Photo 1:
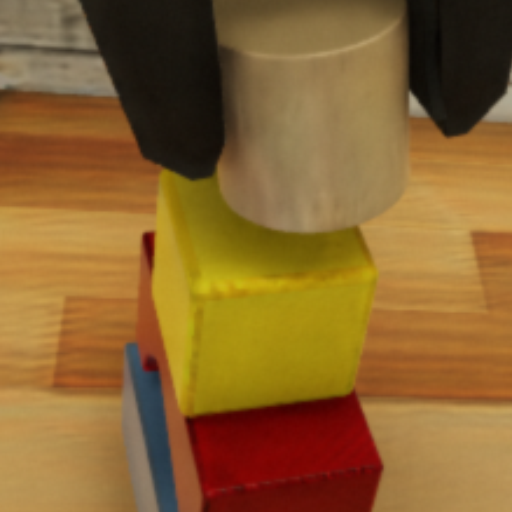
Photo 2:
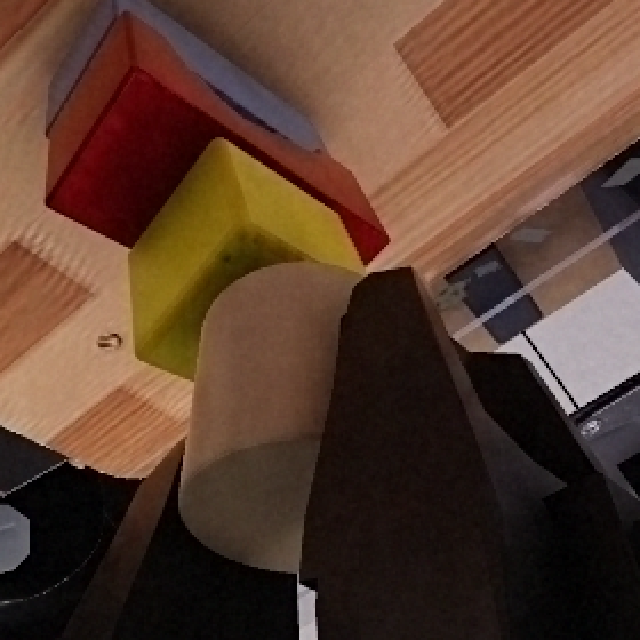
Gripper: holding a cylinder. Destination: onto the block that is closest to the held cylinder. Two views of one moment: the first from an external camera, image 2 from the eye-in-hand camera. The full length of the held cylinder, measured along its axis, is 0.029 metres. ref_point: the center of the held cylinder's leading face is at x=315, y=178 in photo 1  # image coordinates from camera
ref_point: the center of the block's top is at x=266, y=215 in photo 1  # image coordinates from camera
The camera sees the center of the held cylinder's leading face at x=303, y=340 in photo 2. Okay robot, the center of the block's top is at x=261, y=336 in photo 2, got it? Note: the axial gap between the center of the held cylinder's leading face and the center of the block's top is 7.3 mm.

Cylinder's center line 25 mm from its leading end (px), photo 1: x=305, y=31
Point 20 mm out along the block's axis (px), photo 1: x=279, y=113
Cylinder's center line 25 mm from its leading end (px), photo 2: x=305, y=486
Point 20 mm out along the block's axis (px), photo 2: x=288, y=435
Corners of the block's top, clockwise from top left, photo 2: x=241, y=228, x=387, y=309, x=276, y=418, x=131, y=364
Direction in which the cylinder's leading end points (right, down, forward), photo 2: [-0.01, -0.69, 0.73]
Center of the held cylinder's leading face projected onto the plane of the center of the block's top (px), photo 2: x=292, y=308
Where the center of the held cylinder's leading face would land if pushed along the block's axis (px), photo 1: x=309, y=214

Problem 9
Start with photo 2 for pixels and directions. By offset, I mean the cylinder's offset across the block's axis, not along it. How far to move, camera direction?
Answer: 4 mm away from the camera.

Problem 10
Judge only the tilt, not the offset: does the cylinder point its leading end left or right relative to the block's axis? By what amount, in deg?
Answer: Right, 12°

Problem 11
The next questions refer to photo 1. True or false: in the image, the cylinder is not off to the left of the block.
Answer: True

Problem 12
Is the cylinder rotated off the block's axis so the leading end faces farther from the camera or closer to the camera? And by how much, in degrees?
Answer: Closer, 6°

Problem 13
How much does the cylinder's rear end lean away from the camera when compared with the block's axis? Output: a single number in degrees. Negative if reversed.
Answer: 6
